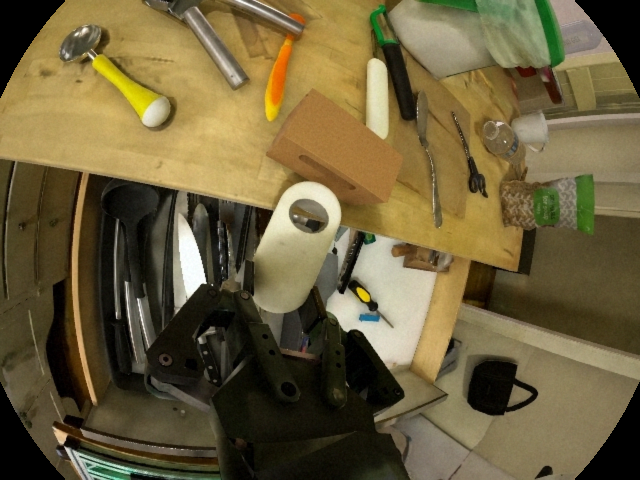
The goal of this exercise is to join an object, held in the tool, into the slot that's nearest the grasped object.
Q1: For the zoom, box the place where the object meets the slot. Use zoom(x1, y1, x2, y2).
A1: zoom(230, 90, 460, 320)
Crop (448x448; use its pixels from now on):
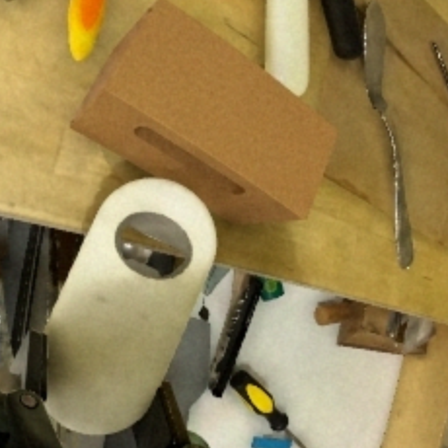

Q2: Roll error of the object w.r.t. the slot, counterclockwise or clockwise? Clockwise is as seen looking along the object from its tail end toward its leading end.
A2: Counterclockwise

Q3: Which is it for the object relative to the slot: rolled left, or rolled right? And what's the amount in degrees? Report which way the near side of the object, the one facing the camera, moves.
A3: Left, 14°

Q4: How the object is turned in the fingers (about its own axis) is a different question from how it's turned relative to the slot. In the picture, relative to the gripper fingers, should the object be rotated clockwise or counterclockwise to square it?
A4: It should be rotated clockwise.

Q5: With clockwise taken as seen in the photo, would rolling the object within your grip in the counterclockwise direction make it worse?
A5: Yes

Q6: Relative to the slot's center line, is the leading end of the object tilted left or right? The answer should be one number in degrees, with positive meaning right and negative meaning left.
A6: 0

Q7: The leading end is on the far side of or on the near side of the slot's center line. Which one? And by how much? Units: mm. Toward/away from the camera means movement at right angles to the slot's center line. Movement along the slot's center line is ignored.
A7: Unclear from this view: probably between 6.0 mm to the near side and 4.0 mm to the far side. A closer look or another angle would help.
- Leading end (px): (180,185)
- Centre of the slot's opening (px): (190,162)
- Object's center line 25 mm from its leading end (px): (154,240)
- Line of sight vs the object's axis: 72°
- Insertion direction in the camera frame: [0.40, -0.91, 0.10]
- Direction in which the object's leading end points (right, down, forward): [0.40, -0.91, 0.11]
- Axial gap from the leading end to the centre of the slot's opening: 12.0 mm
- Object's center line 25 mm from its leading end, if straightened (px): (154,240)
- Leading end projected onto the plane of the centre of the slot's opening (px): (191,160)
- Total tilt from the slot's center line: 0°
